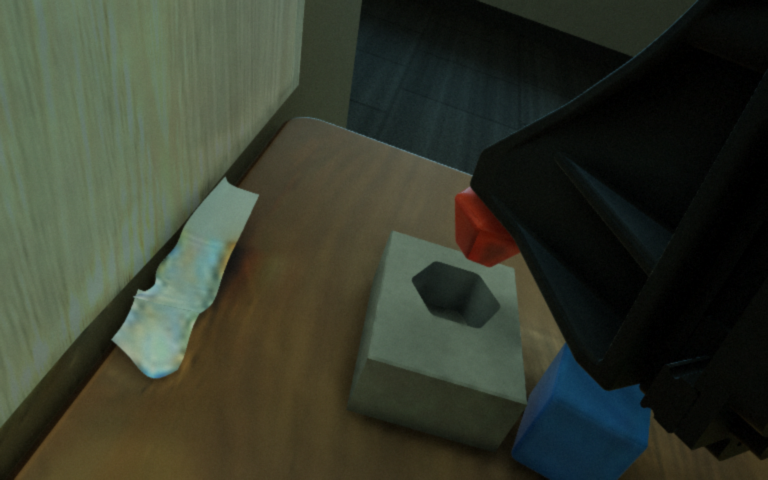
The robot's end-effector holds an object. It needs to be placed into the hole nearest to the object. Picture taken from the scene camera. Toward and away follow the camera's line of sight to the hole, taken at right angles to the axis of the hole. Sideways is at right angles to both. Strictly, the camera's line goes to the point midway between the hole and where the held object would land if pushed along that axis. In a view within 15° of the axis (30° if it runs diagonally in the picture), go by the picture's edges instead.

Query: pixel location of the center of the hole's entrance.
(456, 293)
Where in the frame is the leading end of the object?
(477, 250)
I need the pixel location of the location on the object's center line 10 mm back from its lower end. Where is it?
(492, 226)
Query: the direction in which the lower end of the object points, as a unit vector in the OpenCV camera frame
[-0.36, 0.73, 0.58]
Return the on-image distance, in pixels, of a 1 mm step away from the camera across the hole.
1.8
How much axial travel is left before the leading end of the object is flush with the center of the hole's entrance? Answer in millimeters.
20 mm
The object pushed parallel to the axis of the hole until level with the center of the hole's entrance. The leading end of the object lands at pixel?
(454, 297)
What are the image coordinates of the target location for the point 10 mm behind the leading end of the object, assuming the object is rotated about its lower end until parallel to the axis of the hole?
(490, 225)
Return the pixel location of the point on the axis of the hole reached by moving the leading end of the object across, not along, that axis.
(479, 246)
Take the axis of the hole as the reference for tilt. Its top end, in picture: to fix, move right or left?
left
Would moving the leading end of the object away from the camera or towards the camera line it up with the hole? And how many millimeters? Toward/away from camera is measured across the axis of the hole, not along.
Away, 2 mm
